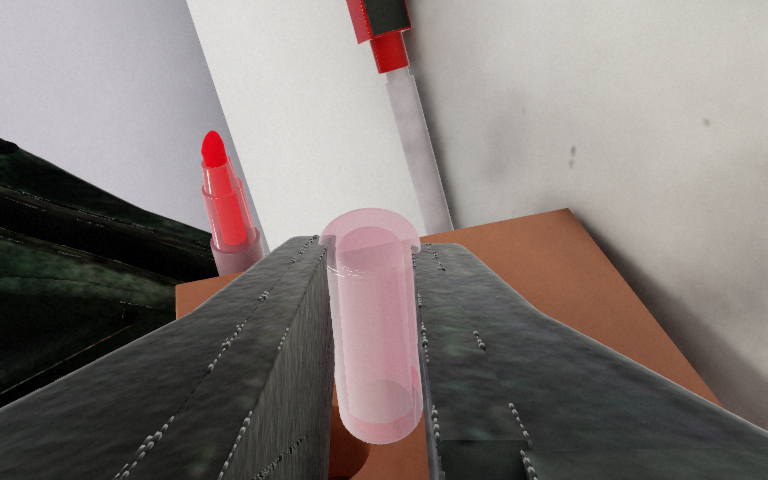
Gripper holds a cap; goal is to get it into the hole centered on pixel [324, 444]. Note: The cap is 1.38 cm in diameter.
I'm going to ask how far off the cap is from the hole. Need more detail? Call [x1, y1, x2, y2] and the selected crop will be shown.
[230, 120, 590, 480]
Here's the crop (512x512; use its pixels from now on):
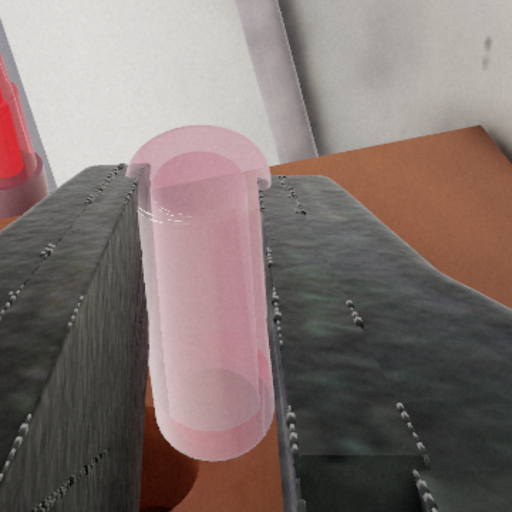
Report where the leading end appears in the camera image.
(214, 407)
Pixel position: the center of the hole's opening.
(134, 461)
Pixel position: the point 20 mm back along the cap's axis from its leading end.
(206, 301)
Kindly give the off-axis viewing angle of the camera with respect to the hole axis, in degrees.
33 degrees
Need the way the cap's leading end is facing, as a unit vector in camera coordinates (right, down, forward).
[0.04, 0.71, 0.70]
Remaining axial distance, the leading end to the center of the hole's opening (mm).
4 mm
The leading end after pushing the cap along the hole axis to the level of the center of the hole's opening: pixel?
(216, 425)
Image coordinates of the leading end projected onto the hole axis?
(131, 443)
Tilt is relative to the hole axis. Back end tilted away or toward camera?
toward
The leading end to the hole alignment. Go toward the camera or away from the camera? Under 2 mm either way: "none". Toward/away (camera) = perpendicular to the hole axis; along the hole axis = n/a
Toward
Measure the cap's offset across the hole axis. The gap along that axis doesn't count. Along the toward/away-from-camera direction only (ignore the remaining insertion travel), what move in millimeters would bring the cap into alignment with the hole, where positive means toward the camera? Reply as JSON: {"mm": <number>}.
{"mm": 3}
